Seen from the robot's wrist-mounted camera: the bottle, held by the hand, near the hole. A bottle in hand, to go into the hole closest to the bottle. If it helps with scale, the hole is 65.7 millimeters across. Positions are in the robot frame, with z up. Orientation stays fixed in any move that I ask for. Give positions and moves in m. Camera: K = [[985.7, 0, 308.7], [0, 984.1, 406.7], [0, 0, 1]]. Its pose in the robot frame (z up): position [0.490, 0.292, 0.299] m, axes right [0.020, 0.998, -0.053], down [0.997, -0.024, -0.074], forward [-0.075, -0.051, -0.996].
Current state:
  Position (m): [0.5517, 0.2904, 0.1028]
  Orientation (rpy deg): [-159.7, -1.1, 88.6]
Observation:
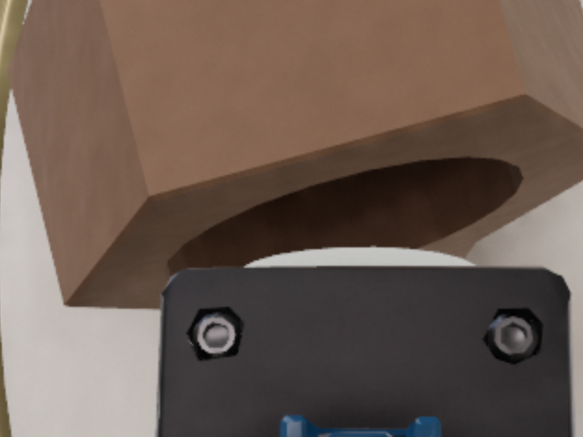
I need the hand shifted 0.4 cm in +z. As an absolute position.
[0.5517, 0.2904, 0.1068]
